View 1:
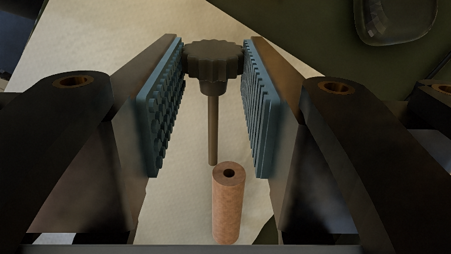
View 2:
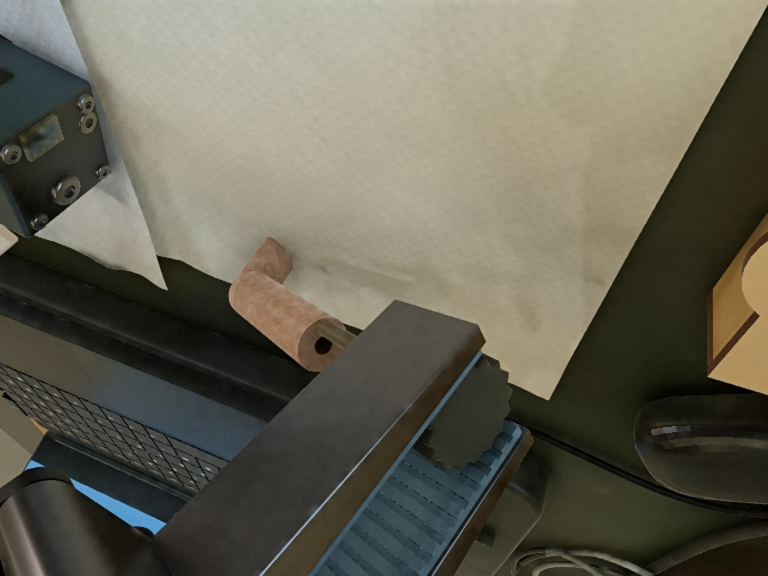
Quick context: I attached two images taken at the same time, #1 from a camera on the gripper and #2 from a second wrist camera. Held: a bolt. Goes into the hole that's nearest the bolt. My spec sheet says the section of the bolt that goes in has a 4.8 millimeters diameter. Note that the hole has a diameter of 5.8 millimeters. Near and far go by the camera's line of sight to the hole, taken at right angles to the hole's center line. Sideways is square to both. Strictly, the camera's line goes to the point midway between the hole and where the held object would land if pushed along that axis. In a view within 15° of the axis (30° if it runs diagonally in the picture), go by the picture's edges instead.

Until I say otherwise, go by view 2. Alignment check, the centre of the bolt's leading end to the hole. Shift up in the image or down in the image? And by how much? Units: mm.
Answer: Down, 4.4 mm
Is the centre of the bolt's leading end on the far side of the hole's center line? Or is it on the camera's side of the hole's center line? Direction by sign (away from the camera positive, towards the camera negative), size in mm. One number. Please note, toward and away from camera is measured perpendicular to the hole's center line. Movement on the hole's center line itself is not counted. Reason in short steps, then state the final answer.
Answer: View 2: leading end at (323, 326), hole at (323, 345)
View 1: leading end at (212, 163), hole at (229, 173)
Let g be the gap along the axis, d the offset away from view 2's camera, and s the offset downward in view 2
s ≈ -4.4 mm
In view 2 it looks -3.2 mm out along the axis: 0.6 g + 0.8 d + 0.02 s = -3.2
In view 1 it looks -8.6 mm across the axis (right is positive): 0.94 d + 0.33 s = -8.6
Solving: g = 5.0 mm, d = -7.6 mm
So: -7.6
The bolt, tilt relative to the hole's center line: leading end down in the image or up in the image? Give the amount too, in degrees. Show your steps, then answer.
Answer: Leading end at (323, 326)
50 mm back along its center line: (440, 396)
If it were straight, that would be at (435, 401)
The difference has a component of 6.5 px up in the image
At about 4.61 px/mm, that's 6.5 / 4.61 = 1.4 mm
Its rear end leans asin(1.4 / 50) = 2° that way, so its leading end points down in the image
So: Down, 2°
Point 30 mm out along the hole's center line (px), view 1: (231, 127)
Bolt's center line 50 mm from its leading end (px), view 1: (213, 72)
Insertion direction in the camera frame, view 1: [-0.03, 0.79, 0.61]
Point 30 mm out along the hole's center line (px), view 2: (380, 385)
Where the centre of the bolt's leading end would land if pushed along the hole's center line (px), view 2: (315, 321)
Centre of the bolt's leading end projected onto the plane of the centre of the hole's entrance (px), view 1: (212, 169)
